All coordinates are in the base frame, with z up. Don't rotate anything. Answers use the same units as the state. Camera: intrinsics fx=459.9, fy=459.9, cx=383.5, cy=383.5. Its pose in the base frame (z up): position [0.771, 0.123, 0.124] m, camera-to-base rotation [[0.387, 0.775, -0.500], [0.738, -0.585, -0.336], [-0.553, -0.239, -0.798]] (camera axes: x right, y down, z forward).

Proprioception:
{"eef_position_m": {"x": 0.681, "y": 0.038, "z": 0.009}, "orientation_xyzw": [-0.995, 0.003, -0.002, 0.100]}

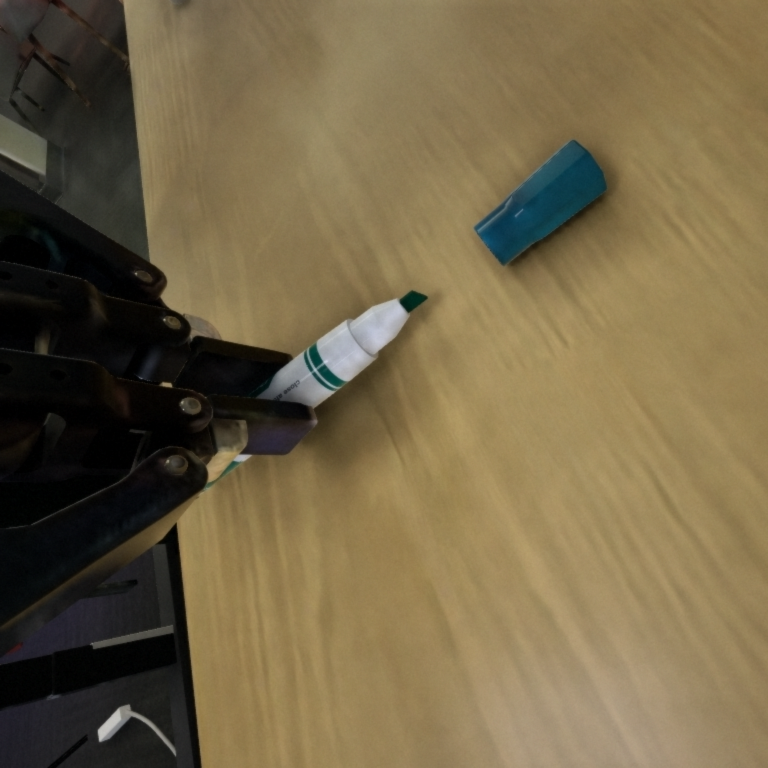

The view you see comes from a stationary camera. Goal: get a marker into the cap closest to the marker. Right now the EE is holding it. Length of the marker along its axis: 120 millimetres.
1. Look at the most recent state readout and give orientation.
[-0.995, 0.003, -0.002, 0.100]

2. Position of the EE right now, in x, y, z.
{"x": 0.681, "y": 0.038, "z": 0.009}
